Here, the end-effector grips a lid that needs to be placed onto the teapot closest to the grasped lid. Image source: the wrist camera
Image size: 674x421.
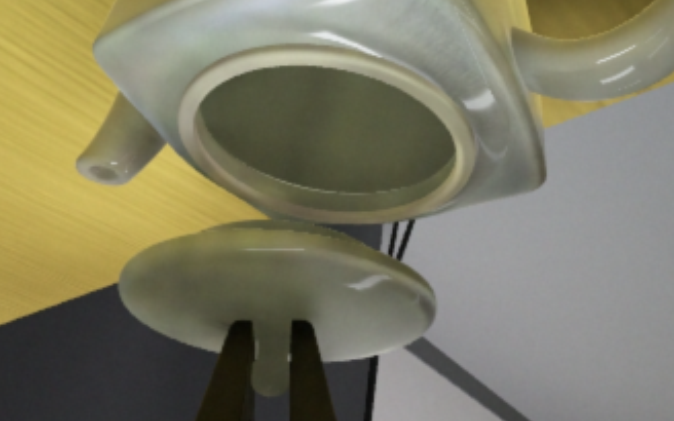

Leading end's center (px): (281,267)
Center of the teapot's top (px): (323,153)
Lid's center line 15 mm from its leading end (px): (274,344)
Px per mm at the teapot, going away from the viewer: 3.4
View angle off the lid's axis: 66 degrees
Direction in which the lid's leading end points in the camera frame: [0.07, -0.86, 0.50]
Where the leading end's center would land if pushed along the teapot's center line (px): (289,224)
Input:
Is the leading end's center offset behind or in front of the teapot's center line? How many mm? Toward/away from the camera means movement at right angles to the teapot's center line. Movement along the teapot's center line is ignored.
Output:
Behind, 26.7 mm
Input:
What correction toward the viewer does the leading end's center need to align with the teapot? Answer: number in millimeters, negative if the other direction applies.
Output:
26.7
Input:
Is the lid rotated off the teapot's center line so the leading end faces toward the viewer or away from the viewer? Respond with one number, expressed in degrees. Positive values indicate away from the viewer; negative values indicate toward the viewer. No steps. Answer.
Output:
1
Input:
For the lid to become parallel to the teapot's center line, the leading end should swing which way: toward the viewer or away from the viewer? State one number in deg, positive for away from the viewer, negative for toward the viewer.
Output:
-1
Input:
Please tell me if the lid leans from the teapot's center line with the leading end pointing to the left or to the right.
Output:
Left
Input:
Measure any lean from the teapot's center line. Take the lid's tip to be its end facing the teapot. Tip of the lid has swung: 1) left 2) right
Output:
1
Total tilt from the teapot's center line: 5 degrees
